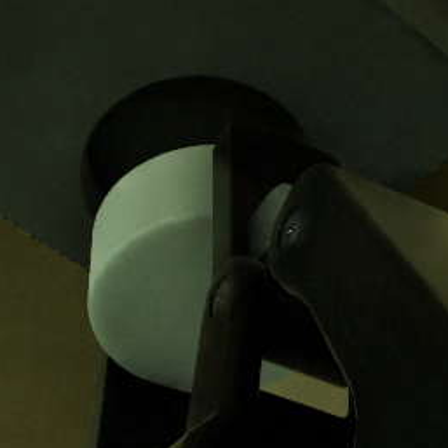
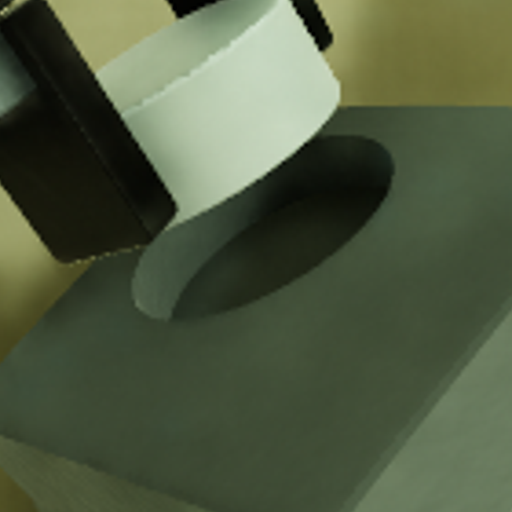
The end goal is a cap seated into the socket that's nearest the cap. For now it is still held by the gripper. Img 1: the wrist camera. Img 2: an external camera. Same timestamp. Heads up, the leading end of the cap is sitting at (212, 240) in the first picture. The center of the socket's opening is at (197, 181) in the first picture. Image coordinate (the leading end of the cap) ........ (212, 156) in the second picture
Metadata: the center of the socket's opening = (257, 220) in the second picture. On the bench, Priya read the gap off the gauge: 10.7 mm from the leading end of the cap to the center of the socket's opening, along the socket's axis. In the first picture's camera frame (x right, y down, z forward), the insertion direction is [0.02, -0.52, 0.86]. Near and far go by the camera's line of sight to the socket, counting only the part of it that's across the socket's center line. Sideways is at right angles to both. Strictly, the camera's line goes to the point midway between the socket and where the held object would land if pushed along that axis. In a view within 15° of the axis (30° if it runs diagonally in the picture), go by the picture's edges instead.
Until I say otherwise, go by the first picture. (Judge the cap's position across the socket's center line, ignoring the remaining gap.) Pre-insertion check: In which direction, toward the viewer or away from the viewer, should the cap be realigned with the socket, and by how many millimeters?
Toward the viewer, 6.2 mm
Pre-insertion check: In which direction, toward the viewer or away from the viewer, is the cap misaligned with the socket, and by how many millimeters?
Away from the viewer, 6.2 mm
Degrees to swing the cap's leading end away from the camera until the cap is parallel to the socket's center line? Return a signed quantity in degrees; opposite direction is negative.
5
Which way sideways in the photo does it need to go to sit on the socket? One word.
left
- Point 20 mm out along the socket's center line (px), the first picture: (196, 243)
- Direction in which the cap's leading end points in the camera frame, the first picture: [-0.02, -0.59, 0.81]
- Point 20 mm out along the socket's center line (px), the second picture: (193, 120)
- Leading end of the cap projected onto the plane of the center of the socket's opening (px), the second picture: (244, 206)
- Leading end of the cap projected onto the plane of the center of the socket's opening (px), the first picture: (212, 207)
